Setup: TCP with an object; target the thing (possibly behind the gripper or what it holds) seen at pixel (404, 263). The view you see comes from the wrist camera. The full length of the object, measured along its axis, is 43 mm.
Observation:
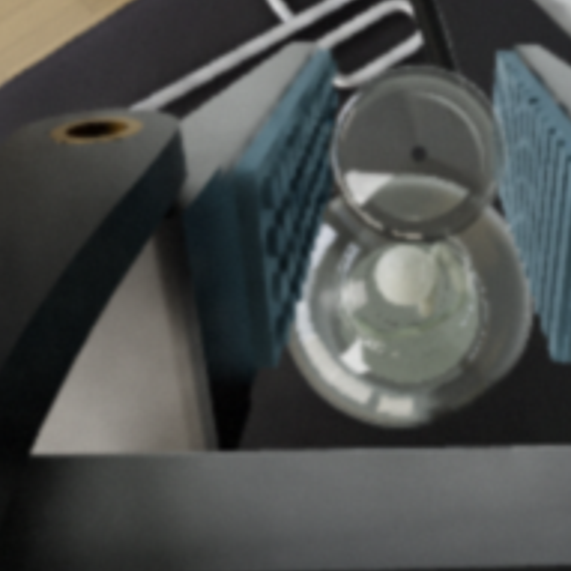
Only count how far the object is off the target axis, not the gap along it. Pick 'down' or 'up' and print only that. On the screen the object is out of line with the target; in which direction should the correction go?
down
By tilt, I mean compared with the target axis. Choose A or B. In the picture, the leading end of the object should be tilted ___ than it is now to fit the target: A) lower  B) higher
A
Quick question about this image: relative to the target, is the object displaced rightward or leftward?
It's displaced rightward.
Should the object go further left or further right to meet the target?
left
